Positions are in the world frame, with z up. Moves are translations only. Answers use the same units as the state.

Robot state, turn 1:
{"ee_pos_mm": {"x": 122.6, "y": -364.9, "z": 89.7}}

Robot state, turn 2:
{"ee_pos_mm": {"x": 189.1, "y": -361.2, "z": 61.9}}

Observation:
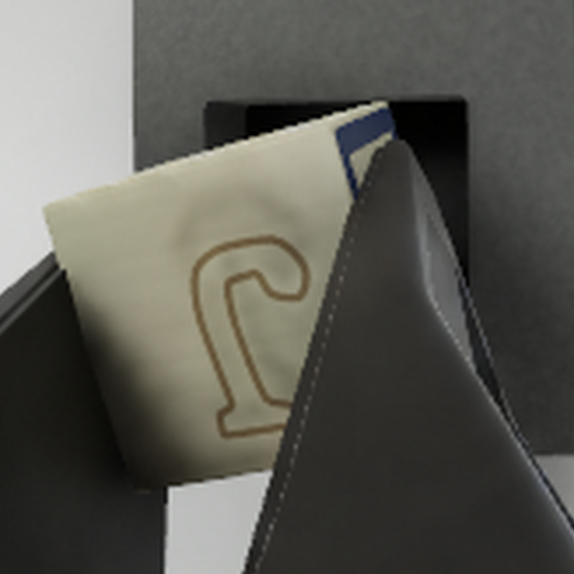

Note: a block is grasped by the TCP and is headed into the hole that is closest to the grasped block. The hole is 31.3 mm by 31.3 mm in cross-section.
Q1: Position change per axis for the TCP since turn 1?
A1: {"x": 66.5, "y": 3.7, "z": -27.8}
